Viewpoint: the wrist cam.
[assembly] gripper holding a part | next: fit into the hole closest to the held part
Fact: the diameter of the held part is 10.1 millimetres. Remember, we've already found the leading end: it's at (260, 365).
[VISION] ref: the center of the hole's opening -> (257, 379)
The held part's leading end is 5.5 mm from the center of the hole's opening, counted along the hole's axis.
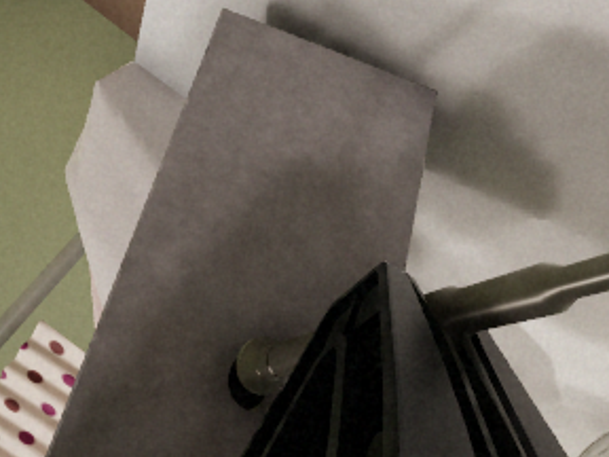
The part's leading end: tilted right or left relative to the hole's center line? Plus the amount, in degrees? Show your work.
Leading end at (260, 365)
50 mm back along its center line: (414, 324)
If it were straight, that would be at (352, 338)
The difference has a component of 65.0 px right
At about 7.81 px/mm, that's 65.0 / 7.81 = 8.3 mm
Its rear end leans asin(8.3 / 50) = 10° that way, so its leading end points left
So: left, 10°
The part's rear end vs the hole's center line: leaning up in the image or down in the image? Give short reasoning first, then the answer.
Leading end at (260, 365)
50 mm back along its center line: (414, 324)
If it were straight, that would be at (352, 338)
The difference has a component of 16.9 px up in the image
At about 8.72 px/mm, that's 16.9 / 8.72 = 1.9 mm
Its rear end leans asin(1.9 / 50) = 2° that way, so its leading end points down in the image
So: up
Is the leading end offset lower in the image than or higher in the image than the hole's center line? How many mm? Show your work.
Leading end at (260, 365), hole at (257, 379)
Gap along the axis ≈ 5.5 mm
Pushed straight in, it lands at (254, 367)
Its miss has a component of 11.9 px up in the image
Scale that way ≈ 5.41 px/mm
Offset = 11.9 / 5.41 = 2.2 mm
So: higher, 2.2 mm
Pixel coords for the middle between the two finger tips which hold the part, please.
(396, 327)
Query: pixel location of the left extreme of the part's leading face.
(235, 365)
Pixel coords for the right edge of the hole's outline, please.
(286, 380)
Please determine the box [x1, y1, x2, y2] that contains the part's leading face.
[235, 338, 284, 394]
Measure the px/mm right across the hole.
5.0
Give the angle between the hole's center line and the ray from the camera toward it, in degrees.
12°
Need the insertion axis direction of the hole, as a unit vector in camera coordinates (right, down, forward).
[-0.26, 0.37, 0.89]
